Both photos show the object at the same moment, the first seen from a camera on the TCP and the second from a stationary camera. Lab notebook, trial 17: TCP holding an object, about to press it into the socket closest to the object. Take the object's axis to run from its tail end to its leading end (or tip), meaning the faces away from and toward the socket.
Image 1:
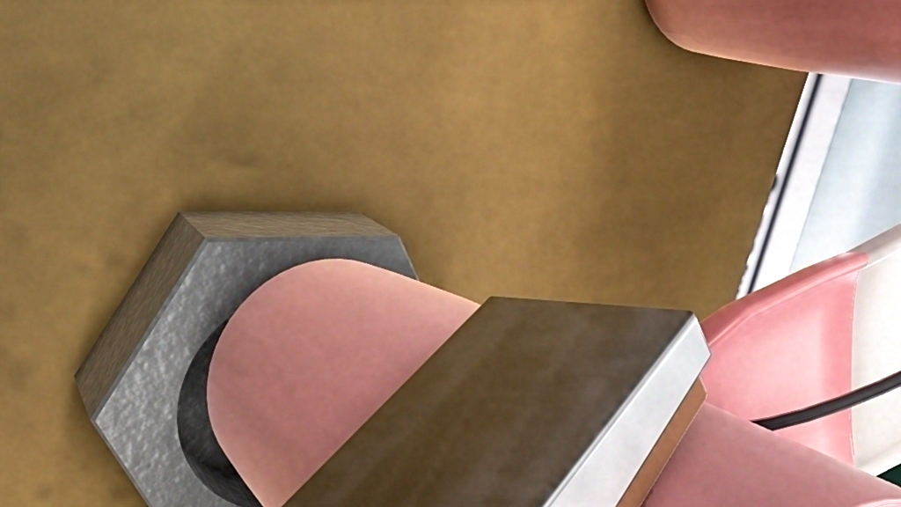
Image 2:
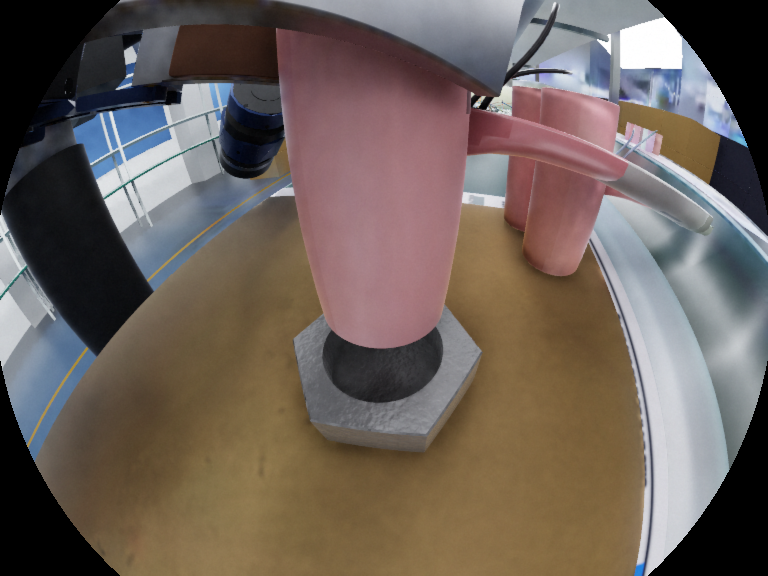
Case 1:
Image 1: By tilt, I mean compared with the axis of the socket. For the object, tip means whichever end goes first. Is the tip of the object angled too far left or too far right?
Too far left

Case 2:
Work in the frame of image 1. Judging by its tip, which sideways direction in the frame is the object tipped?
Left

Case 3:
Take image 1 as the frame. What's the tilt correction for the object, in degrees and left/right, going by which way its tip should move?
4° right

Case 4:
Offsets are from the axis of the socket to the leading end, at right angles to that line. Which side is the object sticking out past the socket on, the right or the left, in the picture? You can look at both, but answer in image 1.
right

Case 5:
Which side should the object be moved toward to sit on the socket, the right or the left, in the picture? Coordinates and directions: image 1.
left

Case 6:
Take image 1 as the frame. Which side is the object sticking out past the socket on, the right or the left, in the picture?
right

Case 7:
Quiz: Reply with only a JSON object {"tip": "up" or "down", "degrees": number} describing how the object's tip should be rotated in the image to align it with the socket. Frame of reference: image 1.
{"tip": "up", "degrees": 3}

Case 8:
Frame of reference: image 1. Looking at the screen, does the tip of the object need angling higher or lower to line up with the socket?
Higher

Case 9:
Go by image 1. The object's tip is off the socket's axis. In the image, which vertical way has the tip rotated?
Down

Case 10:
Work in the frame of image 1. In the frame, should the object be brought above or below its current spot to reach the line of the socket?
Below

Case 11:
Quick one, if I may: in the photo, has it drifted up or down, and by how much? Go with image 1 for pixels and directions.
Up, 8.4 mm
